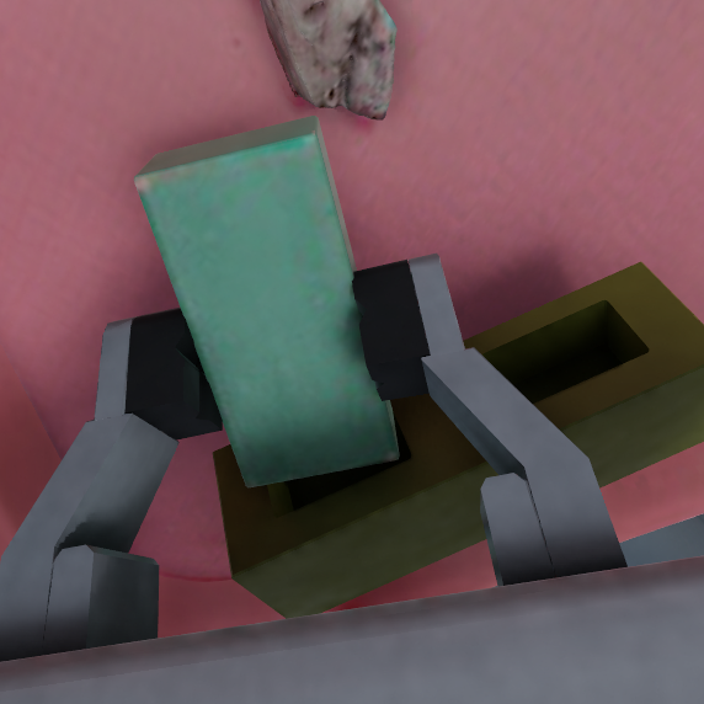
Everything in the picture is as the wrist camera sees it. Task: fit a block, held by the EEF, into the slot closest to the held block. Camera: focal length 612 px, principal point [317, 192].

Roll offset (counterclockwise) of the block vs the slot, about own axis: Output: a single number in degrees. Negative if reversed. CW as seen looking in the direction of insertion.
-11
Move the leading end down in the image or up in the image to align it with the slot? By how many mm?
up, 3.3 mm
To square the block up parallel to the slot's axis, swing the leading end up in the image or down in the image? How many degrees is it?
up, 23°
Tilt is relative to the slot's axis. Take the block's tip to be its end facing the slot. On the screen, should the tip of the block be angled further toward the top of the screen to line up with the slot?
Yes
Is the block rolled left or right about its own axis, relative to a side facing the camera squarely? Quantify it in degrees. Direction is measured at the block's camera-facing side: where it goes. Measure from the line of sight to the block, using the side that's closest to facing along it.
left, 13°
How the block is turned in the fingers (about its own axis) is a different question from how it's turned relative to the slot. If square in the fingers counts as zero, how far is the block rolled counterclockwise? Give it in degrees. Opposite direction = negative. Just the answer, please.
1
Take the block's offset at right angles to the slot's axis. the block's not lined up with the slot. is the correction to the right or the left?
to the left
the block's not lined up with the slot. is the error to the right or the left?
to the right
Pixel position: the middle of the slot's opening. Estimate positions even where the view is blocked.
[333, 455]
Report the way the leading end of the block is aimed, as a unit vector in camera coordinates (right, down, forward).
[0.24, 0.92, 0.32]
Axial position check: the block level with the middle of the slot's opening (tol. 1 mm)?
no
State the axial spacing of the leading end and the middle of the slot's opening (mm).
10.1 mm
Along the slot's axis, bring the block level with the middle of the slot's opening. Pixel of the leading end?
[337, 470]
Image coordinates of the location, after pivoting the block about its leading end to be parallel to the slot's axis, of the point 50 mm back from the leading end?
[216, 295]
